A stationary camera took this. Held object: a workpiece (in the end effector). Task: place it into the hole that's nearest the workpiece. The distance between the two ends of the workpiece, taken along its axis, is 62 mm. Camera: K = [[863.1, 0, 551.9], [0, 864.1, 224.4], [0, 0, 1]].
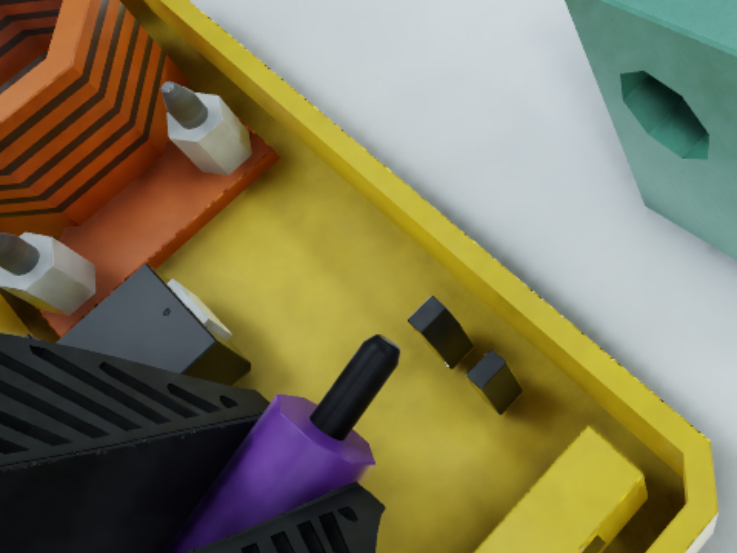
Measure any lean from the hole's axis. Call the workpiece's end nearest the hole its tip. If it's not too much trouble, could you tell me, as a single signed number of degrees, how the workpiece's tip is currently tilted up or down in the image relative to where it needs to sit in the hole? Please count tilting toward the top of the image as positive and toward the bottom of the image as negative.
+10°
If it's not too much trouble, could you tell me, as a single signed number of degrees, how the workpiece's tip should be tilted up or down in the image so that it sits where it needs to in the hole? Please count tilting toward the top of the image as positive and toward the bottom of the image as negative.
-10°
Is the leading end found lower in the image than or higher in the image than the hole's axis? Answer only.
Higher
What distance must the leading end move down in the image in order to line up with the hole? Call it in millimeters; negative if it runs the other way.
+5.1
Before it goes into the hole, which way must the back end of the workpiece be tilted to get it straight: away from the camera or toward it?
The back end must be tilted 11° toward the camera.
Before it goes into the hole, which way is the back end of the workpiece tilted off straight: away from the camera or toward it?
The back end is tilted 11° away from the camera.
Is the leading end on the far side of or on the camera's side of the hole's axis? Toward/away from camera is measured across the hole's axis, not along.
Far side
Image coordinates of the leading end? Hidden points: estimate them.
(389, 341)
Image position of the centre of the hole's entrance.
(663, 116)
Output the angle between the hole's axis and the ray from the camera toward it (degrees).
66
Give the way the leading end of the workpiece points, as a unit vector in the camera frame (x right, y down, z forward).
[0.58, -0.81, 0.05]
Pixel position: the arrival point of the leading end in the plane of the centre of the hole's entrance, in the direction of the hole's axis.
(637, 96)
